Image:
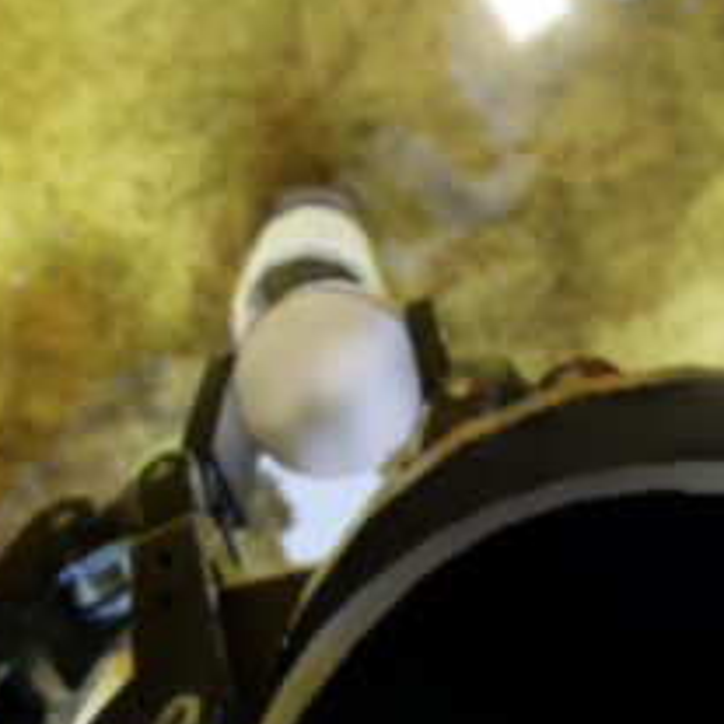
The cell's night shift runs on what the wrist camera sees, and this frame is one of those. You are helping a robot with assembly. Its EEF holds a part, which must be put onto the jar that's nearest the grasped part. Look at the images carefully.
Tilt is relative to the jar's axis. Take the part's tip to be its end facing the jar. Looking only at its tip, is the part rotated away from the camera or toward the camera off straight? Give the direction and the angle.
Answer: Away from the camera, 8°
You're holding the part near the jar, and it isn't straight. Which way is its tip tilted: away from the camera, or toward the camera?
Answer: away
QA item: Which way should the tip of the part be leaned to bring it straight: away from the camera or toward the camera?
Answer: The tip should be leaned 8° toward the camera.
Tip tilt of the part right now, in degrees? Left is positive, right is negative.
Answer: -9°
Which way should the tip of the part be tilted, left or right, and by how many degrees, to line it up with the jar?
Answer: Left, 9 degrees
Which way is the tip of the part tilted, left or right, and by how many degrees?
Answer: Right, 9 degrees
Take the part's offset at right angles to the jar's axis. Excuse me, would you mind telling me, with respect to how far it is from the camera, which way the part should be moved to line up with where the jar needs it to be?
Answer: Nearer the camera
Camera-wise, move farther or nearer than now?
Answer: Nearer
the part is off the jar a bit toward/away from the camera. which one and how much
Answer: away, 8 mm
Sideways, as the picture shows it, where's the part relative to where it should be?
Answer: Too far right
